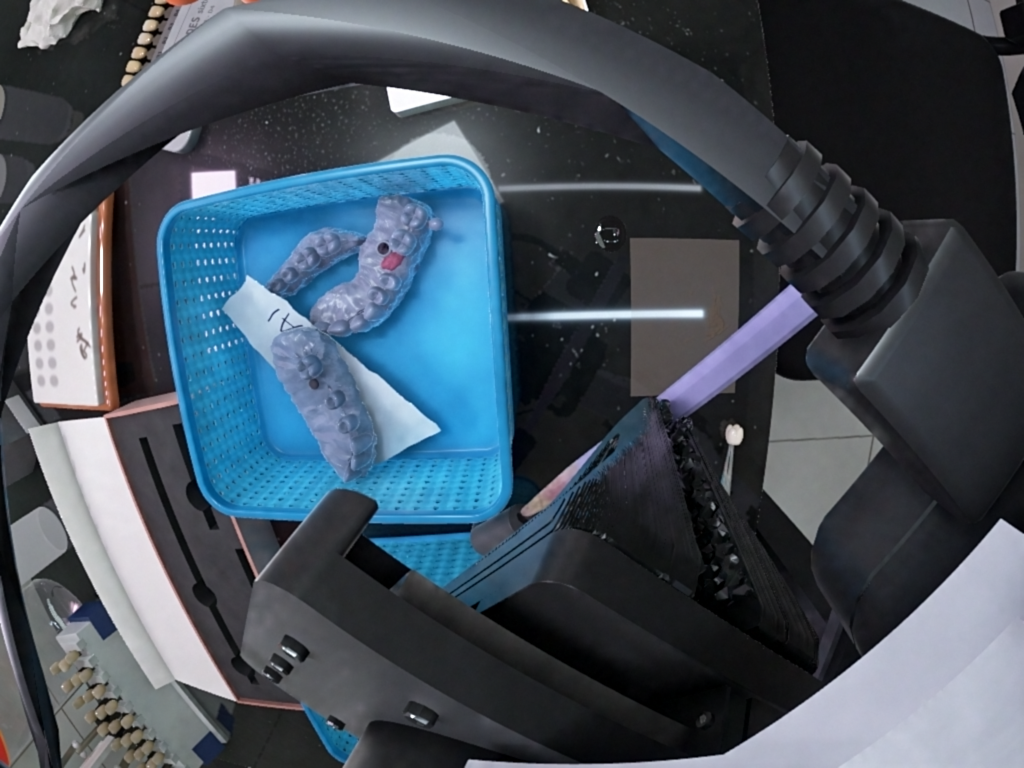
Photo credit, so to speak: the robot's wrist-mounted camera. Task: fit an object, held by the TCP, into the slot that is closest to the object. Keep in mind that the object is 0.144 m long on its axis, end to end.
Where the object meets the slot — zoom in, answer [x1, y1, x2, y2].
[490, 470, 590, 570]
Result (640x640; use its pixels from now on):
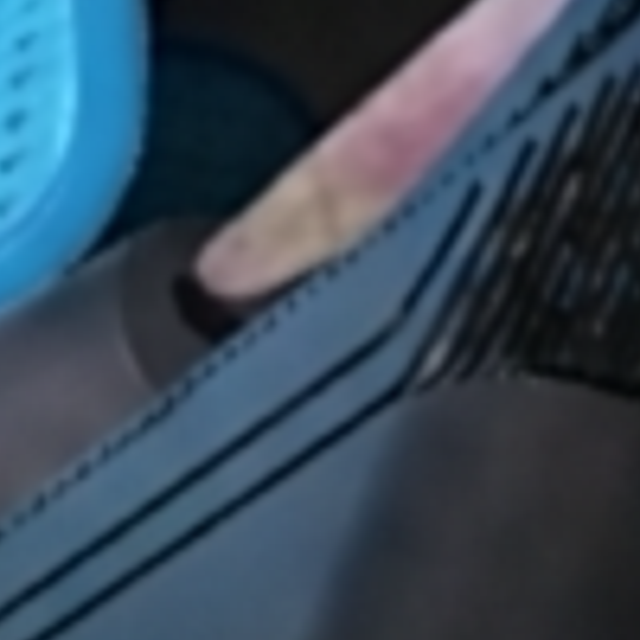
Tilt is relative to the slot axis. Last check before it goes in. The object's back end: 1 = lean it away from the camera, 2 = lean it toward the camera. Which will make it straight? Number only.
1
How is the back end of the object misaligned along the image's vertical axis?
Tilted up
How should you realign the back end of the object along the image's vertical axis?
Tilt it down
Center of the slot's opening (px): [216, 324]
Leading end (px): [212, 285]
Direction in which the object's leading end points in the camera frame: [-0.44, 0.51, 0.74]
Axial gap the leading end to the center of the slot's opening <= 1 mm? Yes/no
Yes
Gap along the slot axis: 0.5 mm
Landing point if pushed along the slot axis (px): [207, 288]
